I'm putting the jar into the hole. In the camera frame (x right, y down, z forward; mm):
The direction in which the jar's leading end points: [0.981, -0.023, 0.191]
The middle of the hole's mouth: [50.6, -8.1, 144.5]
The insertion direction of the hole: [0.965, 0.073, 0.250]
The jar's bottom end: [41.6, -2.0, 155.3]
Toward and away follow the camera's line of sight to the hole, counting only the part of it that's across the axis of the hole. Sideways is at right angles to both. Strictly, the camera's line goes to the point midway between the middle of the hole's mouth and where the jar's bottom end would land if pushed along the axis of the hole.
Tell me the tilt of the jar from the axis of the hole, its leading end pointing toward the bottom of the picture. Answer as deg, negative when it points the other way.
-6
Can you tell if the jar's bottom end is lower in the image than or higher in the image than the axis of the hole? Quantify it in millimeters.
7.6 mm lower
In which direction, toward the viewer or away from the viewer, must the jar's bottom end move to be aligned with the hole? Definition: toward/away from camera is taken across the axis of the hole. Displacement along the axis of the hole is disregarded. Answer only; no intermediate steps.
Toward
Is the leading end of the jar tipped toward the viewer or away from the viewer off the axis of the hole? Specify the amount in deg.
3° toward
